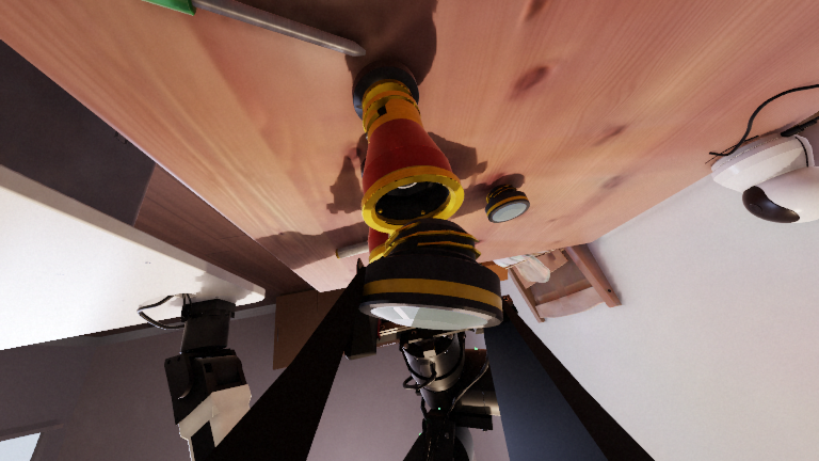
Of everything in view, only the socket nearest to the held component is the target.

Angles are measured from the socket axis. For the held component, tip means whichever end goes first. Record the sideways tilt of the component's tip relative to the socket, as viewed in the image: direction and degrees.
Right, 17°
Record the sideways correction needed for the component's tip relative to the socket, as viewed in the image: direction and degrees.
Left, 17°
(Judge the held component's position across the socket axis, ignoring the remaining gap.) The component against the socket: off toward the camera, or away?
toward the camera
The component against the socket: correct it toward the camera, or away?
away
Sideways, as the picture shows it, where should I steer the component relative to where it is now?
Further left
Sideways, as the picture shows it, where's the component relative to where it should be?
Too far right
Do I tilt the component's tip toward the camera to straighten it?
Yes.
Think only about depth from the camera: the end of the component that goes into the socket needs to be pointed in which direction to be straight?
Toward the camera
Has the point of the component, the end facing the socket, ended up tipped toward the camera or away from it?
Away from it
